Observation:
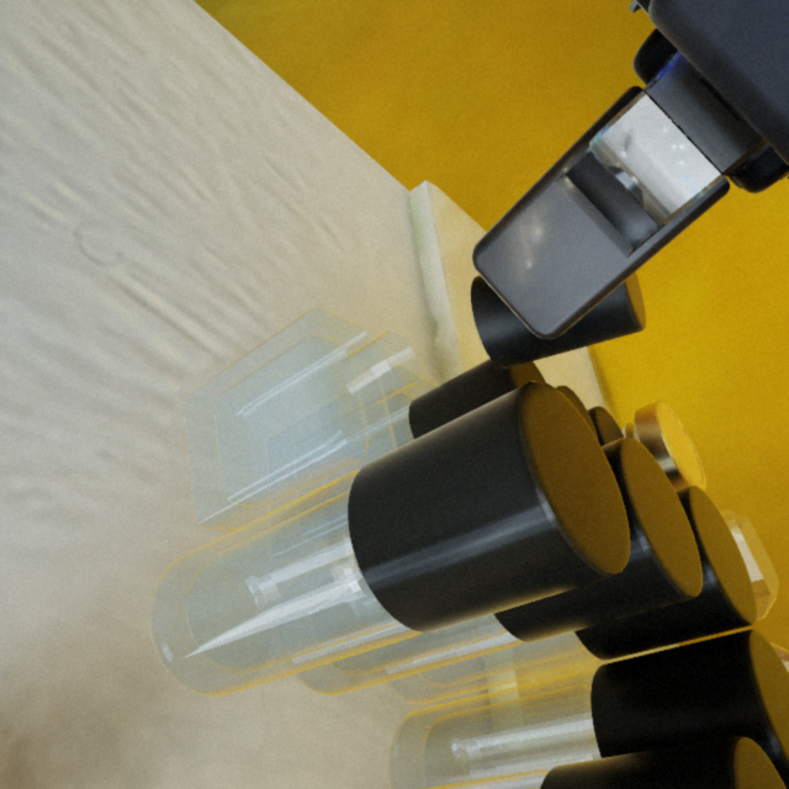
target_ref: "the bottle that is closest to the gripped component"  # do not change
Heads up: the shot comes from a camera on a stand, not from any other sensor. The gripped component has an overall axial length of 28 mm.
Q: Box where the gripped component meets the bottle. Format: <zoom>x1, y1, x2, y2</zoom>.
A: <zoom>300, 160, 660, 520</zoom>
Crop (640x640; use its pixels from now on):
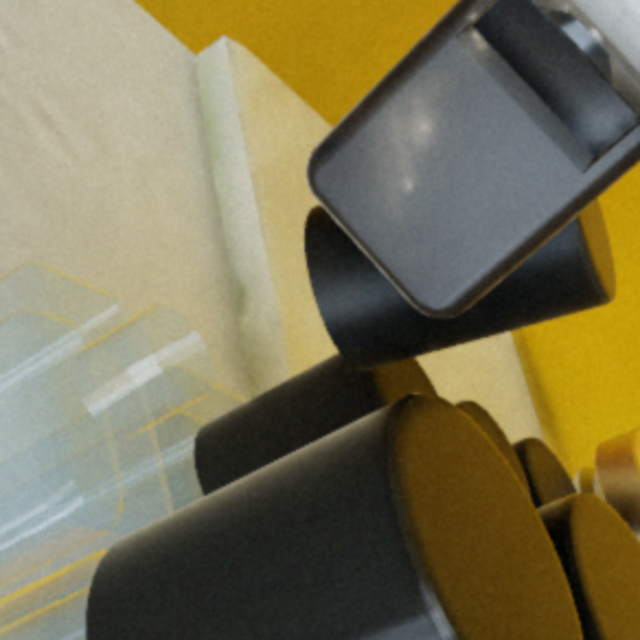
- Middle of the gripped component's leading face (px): x=342, y=288
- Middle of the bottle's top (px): x=180, y=350
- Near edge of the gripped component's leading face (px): x=316, y=304
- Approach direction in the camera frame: [-0.75, 0.41, 0.51]
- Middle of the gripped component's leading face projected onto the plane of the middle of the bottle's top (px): x=203, y=367
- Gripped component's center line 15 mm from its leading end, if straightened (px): x=459, y=221

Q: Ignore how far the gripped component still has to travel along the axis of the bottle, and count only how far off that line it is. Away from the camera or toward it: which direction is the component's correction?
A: Toward the camera.

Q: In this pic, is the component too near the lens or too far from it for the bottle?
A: Too far

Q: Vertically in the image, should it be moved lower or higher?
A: Higher

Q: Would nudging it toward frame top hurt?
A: No

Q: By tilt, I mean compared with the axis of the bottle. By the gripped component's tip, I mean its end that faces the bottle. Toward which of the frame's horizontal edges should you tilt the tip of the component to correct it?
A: Toward the bottom edge

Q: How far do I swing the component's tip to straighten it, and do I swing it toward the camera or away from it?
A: 2°, away from the camera

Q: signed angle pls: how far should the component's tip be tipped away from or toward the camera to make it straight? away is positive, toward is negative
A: +2°
